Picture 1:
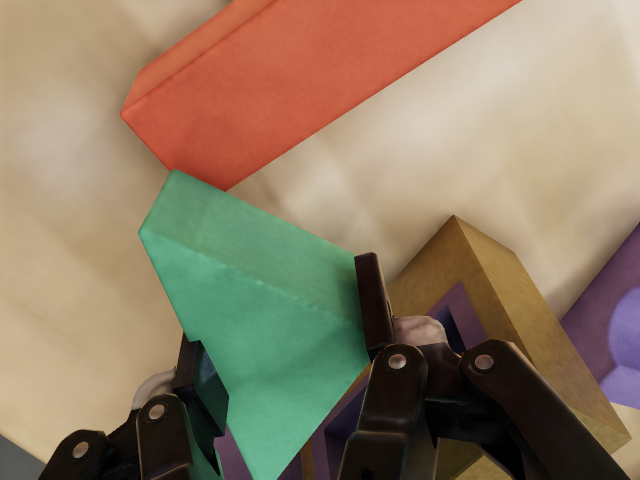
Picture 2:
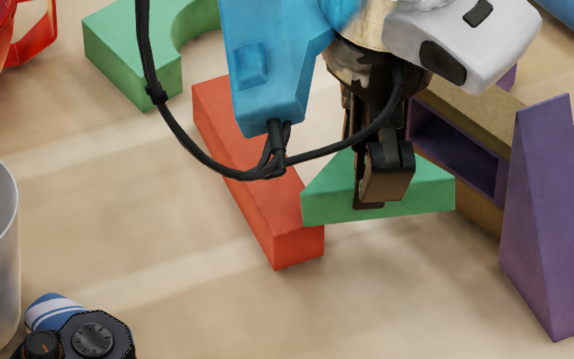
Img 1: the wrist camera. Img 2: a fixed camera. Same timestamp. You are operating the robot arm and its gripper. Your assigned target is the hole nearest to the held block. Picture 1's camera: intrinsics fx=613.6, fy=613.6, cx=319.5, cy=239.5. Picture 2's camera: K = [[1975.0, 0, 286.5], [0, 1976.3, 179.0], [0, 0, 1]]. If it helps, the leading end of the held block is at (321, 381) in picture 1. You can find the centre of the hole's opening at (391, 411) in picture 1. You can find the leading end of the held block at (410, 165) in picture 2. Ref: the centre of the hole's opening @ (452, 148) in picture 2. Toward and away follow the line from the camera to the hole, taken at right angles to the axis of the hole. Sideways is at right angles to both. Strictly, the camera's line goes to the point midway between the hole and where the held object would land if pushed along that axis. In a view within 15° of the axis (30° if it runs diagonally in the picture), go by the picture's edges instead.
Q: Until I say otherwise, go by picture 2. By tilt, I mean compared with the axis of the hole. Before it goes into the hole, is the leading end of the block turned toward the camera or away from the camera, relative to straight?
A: toward
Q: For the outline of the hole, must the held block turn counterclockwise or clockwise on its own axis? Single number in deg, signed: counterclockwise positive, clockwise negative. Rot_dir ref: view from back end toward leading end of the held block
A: 0
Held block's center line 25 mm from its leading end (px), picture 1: (251, 351)
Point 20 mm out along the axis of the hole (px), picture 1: (347, 392)
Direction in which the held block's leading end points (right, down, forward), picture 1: [0.87, 0.43, 0.23]
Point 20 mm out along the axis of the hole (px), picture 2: (432, 164)
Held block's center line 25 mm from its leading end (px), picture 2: (387, 190)
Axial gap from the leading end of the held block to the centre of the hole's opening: 35.9 mm
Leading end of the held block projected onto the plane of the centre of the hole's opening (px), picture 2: (446, 136)
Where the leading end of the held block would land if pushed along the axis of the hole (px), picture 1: (406, 417)
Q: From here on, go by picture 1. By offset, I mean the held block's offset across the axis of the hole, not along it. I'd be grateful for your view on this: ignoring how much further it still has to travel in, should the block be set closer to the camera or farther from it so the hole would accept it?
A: farther
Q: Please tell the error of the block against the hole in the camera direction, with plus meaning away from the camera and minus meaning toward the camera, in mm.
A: -9.4 mm
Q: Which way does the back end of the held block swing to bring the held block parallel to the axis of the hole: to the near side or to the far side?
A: Near side
